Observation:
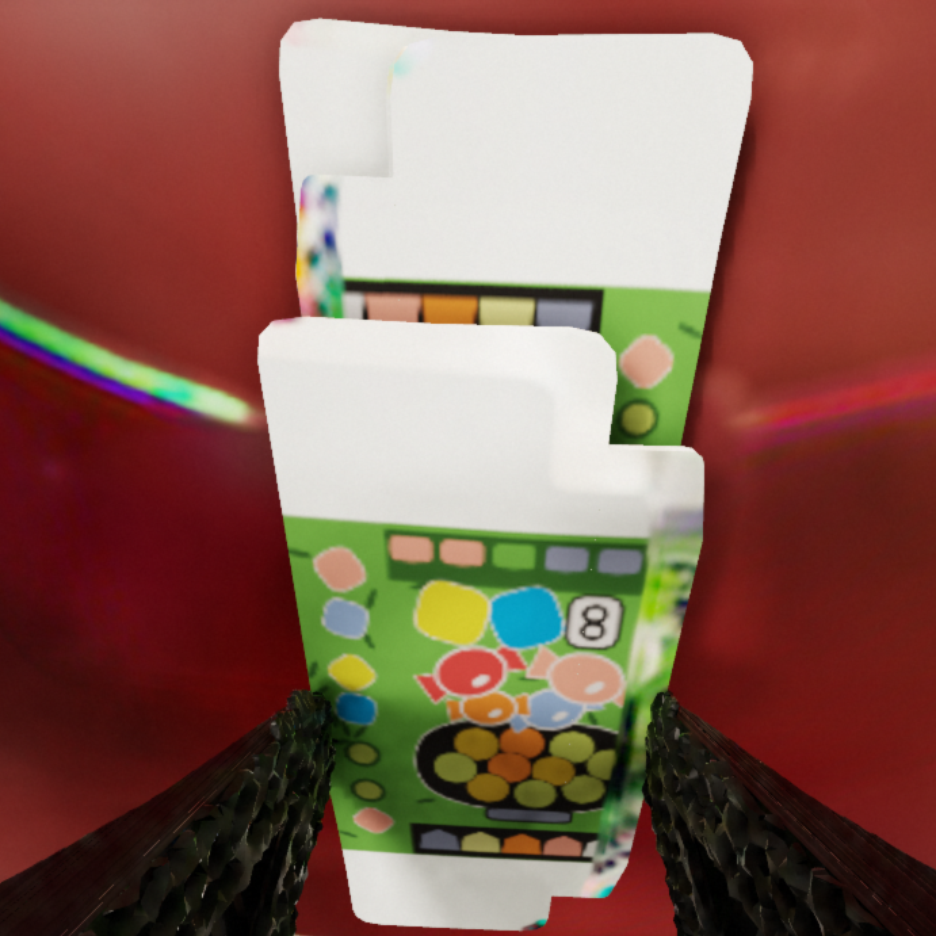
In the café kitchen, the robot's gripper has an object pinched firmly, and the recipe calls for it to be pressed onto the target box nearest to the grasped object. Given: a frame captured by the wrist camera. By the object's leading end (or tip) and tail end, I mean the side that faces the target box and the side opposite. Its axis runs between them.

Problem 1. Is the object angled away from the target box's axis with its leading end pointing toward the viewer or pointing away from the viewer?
Away
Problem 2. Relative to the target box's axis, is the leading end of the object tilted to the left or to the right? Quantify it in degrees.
0°
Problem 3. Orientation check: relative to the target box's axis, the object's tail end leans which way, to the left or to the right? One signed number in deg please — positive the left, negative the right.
0
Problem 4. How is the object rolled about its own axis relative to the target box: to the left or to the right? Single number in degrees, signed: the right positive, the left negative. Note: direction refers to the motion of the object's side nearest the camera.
-1
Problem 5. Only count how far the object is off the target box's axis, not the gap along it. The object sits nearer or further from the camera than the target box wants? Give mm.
Further, 30 mm.
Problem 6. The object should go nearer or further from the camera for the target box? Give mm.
Nearer, 30 mm.
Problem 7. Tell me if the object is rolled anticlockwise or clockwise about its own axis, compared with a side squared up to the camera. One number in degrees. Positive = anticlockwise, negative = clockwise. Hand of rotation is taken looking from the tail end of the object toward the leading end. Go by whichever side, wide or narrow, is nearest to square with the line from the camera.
0
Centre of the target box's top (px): (493, 517)
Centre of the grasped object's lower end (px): (485, 713)
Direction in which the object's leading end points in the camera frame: [0.04, -0.44, 0.90]
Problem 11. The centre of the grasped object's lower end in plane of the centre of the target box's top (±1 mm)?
No
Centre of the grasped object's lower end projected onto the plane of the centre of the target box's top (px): (488, 639)
